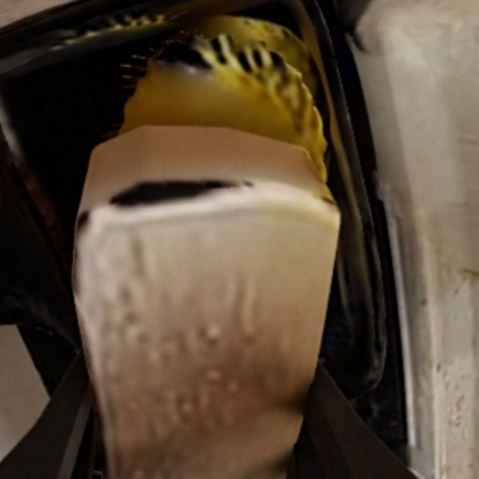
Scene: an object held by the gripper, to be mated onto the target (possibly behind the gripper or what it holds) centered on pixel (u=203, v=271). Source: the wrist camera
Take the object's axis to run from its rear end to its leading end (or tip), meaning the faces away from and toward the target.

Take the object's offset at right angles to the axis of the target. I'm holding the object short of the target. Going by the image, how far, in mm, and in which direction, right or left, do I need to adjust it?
0.7 mm, left
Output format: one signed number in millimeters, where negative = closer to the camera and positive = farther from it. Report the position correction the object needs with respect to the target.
1.1
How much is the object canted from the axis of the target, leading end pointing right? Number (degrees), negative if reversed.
-16
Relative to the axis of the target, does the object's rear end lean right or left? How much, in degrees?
16° right
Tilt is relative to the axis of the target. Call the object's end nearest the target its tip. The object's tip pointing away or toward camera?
toward
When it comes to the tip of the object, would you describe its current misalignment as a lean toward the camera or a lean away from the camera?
Toward
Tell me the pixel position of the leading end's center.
(193, 299)
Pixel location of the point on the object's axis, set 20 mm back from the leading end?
(195, 358)
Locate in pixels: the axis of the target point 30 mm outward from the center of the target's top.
(176, 330)
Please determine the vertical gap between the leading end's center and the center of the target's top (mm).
16.8
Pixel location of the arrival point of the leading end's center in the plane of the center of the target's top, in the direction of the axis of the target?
(207, 269)
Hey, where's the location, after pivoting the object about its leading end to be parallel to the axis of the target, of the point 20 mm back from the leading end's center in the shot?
(173, 345)
